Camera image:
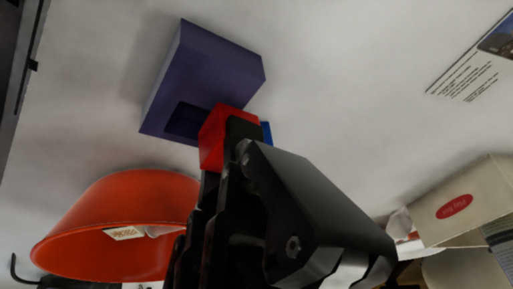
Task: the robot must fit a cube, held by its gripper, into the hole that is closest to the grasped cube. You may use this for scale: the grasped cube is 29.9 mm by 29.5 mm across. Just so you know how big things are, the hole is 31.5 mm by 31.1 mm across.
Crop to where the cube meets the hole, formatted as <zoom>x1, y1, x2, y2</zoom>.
<zoom>150, 0, 370, 220</zoom>
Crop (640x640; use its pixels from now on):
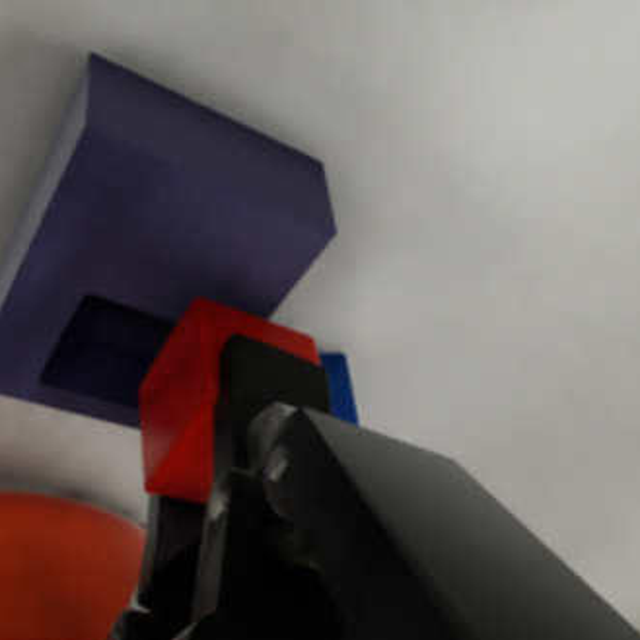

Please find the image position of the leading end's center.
(224, 362)

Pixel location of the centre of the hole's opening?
(127, 360)

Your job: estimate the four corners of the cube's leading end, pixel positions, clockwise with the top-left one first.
(194, 292), (316, 335), (250, 421), (134, 388)

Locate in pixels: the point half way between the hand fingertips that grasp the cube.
(232, 412)

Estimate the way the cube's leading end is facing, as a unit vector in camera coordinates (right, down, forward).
[-0.17, -0.74, 0.66]

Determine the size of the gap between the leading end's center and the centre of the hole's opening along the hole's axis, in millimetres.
4.3 mm

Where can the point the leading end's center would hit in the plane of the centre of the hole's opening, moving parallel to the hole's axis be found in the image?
(223, 347)

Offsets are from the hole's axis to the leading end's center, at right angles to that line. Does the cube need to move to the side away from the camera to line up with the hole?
Yes

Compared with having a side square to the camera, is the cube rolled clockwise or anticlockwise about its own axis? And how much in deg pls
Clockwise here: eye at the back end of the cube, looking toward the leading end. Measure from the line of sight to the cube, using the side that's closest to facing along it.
Clockwise, 33.9 degrees

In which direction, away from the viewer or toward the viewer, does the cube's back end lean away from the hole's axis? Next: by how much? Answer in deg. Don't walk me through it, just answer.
Toward, 5.6 degrees

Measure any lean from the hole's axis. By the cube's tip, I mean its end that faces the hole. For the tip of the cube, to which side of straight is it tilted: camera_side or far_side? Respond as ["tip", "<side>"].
["tip", "far_side"]
